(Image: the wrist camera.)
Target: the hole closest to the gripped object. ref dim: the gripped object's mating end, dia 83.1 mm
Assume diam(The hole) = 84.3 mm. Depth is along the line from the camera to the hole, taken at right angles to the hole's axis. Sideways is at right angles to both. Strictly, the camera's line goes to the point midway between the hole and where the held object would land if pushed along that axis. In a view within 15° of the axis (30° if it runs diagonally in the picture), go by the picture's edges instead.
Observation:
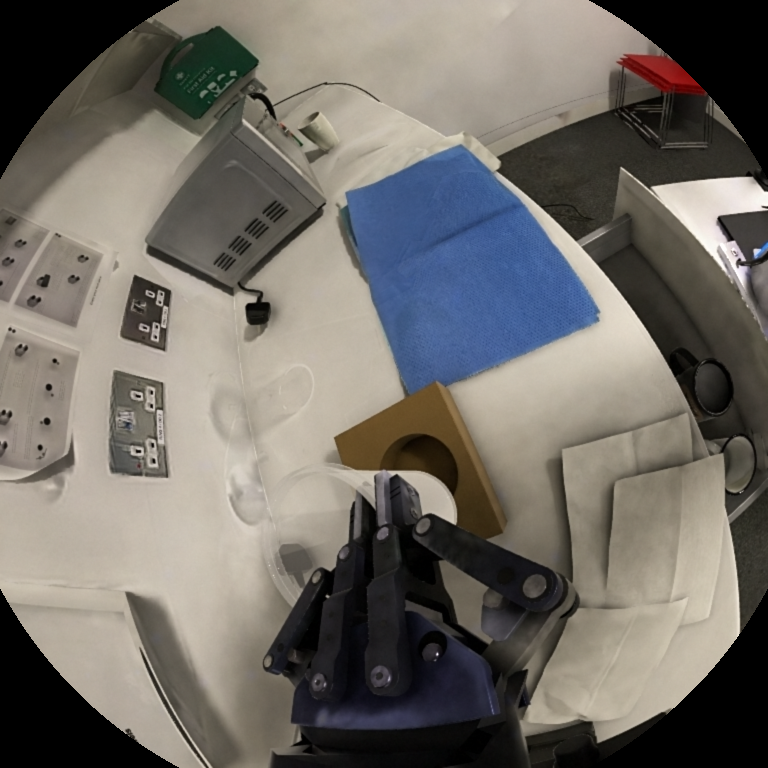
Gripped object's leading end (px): [414, 513]
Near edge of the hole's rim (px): [455, 461]
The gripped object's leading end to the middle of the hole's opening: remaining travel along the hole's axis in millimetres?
Can't tell exactly from this far: about 16 to 48 mm. A closer look would settle it.
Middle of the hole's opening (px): [416, 475]
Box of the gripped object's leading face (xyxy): [375, 470, 457, 554]
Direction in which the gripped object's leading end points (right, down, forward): [0.47, 0.20, 0.86]
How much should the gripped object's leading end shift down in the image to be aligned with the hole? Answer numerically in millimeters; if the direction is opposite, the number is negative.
-34.1
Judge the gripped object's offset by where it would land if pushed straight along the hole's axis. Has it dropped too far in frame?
Yes
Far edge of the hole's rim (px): [381, 487]
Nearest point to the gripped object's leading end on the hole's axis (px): [405, 477]
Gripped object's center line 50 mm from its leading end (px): [388, 526]
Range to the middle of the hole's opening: 30.1 cm
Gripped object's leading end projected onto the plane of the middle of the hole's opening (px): [425, 508]
